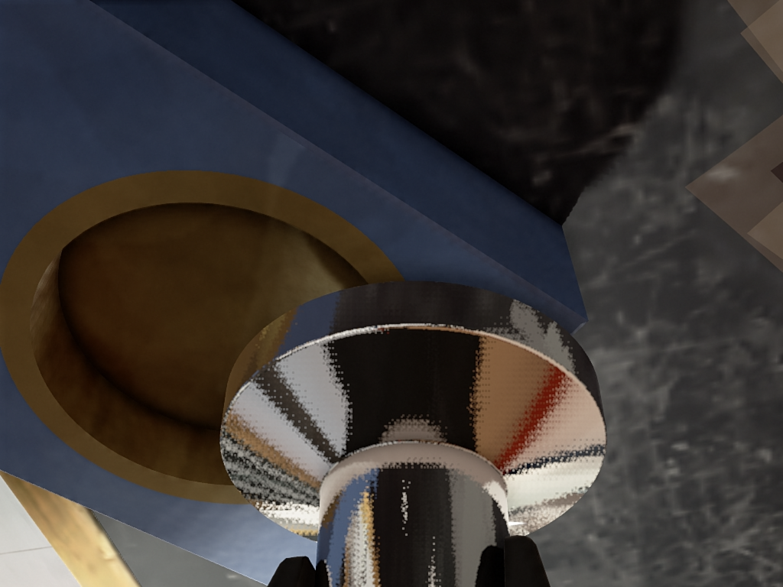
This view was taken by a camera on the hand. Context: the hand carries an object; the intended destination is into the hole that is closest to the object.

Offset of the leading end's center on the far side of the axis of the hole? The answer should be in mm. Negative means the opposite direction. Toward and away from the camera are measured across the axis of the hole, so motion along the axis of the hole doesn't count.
-9.2

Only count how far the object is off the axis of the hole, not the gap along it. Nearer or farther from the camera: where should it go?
farther
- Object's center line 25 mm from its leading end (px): x=413, y=566
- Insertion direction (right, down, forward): [0.02, -0.58, 0.81]

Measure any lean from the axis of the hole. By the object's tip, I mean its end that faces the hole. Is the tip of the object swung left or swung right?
It's swung left.

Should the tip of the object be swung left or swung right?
It should be swung right.
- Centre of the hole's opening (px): x=216, y=361
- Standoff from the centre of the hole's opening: 17.0 mm
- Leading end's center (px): x=412, y=415
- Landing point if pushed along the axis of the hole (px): x=411, y=345

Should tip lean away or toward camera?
away

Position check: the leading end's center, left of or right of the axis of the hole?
Right
